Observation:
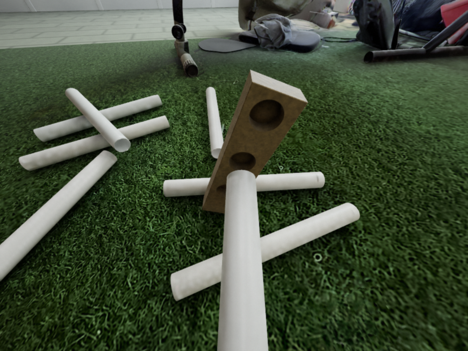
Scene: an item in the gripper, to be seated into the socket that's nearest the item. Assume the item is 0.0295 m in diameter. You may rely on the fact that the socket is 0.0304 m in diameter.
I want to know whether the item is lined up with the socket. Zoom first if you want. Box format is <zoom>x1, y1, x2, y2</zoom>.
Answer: <zoom>170, 130, 340, 300</zoom>
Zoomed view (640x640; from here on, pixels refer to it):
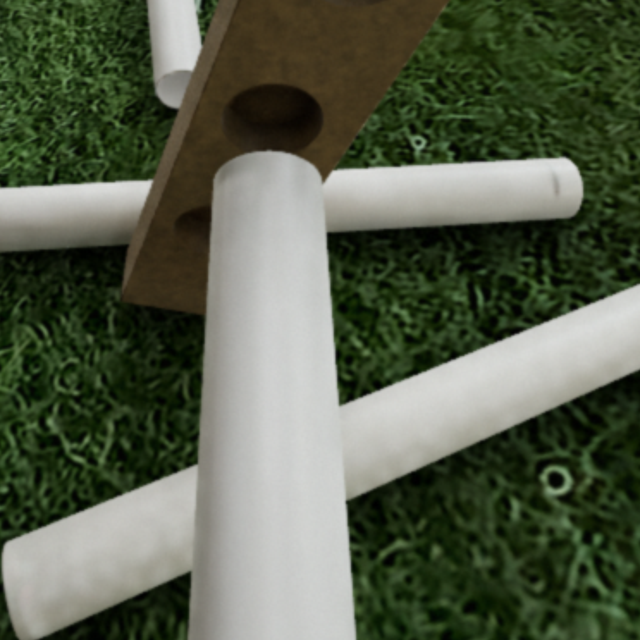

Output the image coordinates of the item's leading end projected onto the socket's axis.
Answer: (274, 184)

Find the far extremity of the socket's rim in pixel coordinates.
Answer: (273, 156)

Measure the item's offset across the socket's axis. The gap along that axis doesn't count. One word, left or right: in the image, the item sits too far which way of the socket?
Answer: left

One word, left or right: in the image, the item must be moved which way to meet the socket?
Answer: right

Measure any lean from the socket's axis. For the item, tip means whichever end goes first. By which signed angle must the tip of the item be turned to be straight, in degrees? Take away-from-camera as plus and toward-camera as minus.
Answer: +2.9°

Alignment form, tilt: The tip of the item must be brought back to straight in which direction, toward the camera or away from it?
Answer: The tip must be brought back 2.9° away from the camera.

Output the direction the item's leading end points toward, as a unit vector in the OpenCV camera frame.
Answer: [0.02, -0.79, 0.61]

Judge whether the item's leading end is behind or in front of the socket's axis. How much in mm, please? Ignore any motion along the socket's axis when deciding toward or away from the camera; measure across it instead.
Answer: 0.1 mm behind

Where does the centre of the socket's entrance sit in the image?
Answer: (272, 122)

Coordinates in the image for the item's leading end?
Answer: (267, 184)

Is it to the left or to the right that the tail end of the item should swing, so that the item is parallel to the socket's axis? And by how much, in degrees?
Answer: 1.1° right

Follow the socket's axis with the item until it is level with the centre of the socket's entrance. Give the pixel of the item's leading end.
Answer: (265, 123)

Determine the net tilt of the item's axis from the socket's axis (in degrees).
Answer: 3.1
